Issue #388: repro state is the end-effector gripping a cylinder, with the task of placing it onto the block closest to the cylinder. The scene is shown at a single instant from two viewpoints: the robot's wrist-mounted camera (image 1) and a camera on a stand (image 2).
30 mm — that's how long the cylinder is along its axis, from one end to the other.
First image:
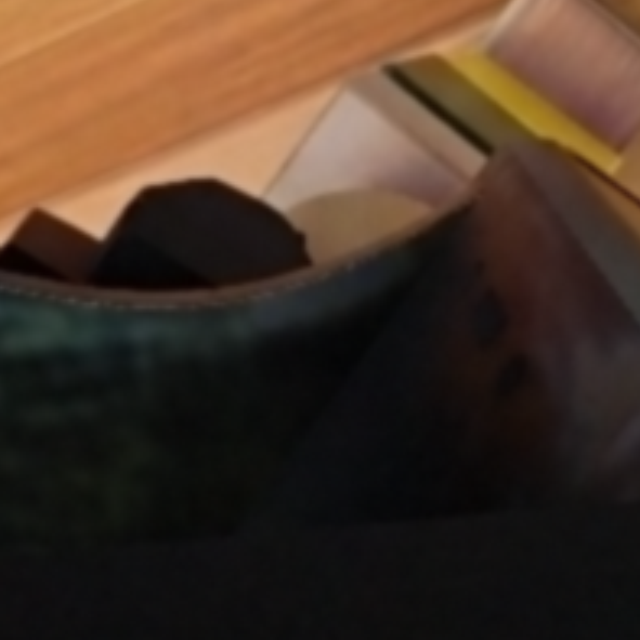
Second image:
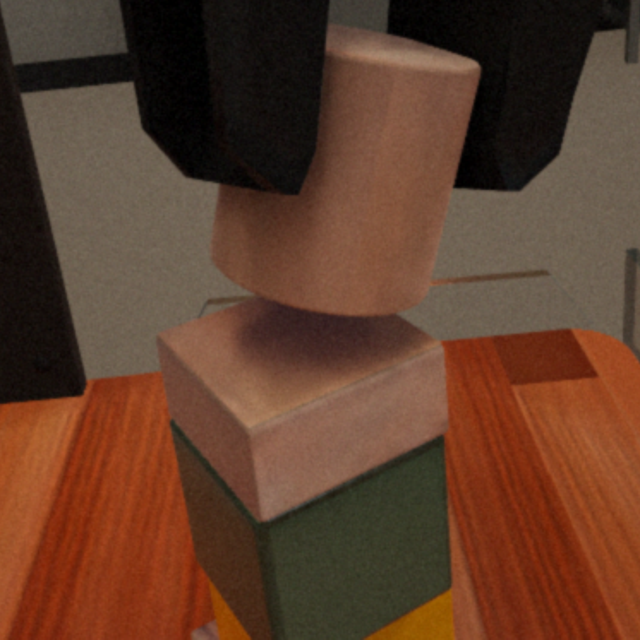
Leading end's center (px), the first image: [364, 312]
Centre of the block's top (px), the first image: [373, 257]
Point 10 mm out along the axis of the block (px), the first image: [351, 274]
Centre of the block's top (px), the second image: [293, 336]
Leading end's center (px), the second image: [318, 268]
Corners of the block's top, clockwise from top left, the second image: [151, 330], [327, 267], [448, 342], [246, 429]
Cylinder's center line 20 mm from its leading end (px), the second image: [347, 121]
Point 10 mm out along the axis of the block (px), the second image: [285, 271]
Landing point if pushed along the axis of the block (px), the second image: [325, 334]
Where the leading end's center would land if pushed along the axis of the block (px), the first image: [385, 293]

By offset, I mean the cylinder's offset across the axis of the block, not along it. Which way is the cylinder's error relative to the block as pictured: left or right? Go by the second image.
Right

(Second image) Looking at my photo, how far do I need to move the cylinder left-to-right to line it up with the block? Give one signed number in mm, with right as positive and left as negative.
-4 mm

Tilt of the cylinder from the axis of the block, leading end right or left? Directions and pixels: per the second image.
Left

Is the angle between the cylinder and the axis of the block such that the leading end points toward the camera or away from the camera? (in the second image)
Toward

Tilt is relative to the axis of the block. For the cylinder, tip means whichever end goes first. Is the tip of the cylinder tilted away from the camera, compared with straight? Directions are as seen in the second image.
No
